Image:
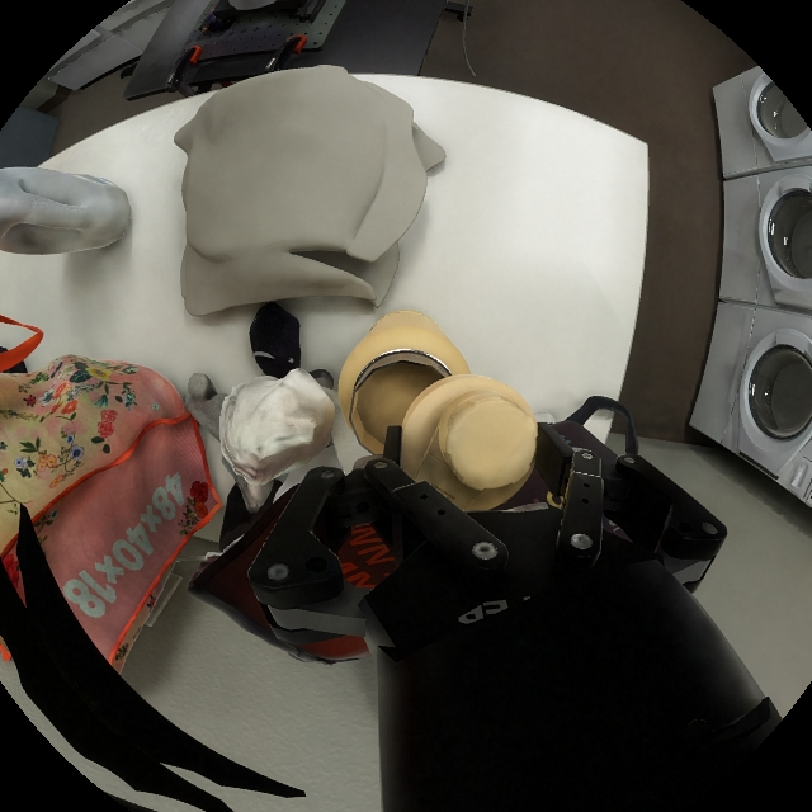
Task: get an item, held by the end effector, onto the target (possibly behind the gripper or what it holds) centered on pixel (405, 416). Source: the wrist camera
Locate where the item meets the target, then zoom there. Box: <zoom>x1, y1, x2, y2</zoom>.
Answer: <zoom>290, 200, 680, 590</zoom>
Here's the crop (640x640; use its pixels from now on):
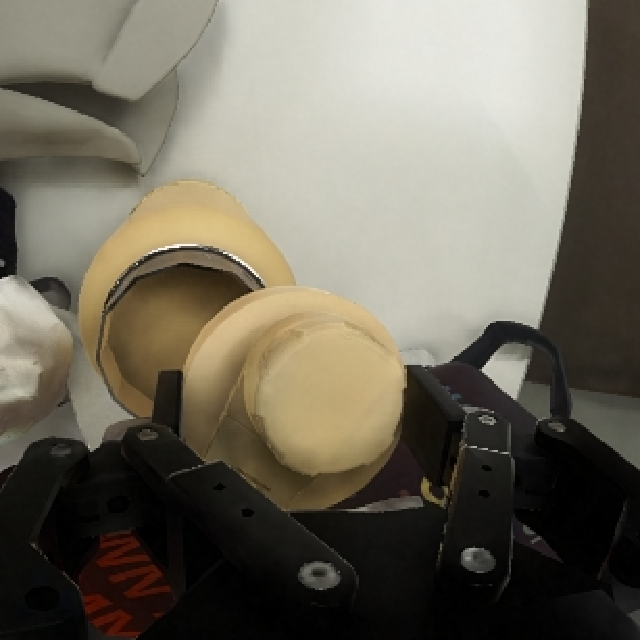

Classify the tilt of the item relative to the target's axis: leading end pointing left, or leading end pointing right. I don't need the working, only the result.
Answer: Left

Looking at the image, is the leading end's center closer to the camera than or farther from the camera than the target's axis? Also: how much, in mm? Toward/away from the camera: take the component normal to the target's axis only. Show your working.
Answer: Leading end at [286, 391], target at [189, 354]
Gap along the axis ≈ 11.2 mm
Pushed straight on, it lands at [281, 378]
Its miss has a component of 41.3 px farther from the camera
Scale that way ≈ 2.73 px/mm
Offset = 41.3 / 2.73 = 15.1 mm
=> 15.1 mm farther

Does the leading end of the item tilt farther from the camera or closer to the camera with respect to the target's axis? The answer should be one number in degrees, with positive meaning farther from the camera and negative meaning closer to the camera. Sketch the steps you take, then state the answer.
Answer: Leading end at [286, 391]
30 mm back along its center line: [306, 421]
If it were straight, that would be at [303, 436]
The difference has a component of 13.6 px closer to the camera
At about 3.13 px/mm, that's 13.6 / 3.13 = 4.3 mm
Its back end leans asin(4.3 / 30) = 8° that way, so its leading end points farther from the camera
=> 8

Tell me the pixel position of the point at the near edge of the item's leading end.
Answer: [267, 286]

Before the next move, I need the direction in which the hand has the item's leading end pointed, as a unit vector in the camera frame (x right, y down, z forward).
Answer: [-0.02, -0.18, 0.98]

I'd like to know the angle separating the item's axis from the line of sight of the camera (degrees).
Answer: 19

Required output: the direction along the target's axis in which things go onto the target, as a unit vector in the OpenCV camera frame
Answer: [0.00, -0.33, 0.95]

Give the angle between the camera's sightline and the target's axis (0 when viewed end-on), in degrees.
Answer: 21

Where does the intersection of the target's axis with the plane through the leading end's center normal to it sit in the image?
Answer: [189, 367]
